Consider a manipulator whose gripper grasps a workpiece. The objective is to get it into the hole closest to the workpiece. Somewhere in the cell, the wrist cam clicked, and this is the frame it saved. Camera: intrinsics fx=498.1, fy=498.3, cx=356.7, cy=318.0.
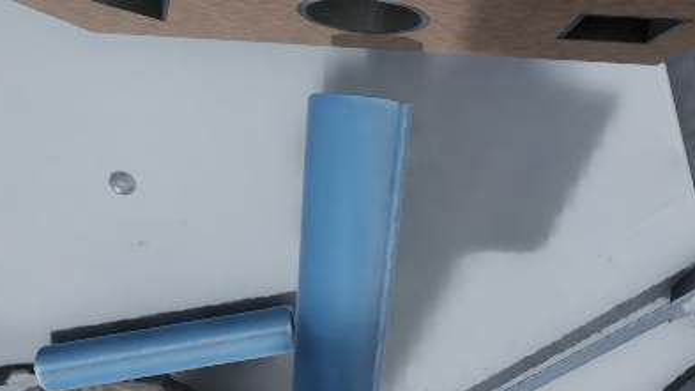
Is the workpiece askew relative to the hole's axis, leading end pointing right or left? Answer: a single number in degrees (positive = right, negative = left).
1
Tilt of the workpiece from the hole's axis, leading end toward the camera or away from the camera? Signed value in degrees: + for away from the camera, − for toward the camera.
0
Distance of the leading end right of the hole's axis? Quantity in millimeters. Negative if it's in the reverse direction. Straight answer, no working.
0.5
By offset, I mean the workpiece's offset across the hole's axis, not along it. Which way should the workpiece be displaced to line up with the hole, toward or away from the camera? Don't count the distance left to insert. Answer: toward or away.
toward
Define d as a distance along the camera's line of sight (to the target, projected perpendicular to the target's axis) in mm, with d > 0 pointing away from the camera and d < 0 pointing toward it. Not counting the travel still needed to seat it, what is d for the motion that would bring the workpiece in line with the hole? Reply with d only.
-3.1
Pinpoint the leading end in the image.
(360, 101)
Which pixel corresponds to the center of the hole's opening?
(363, 17)
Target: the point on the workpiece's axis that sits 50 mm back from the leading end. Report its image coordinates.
(341, 329)
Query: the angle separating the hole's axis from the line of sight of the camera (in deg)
77°
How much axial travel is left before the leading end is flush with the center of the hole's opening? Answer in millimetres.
14.4 mm
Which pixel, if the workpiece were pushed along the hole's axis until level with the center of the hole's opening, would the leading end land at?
(366, 21)
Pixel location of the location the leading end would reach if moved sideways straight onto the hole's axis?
(357, 99)
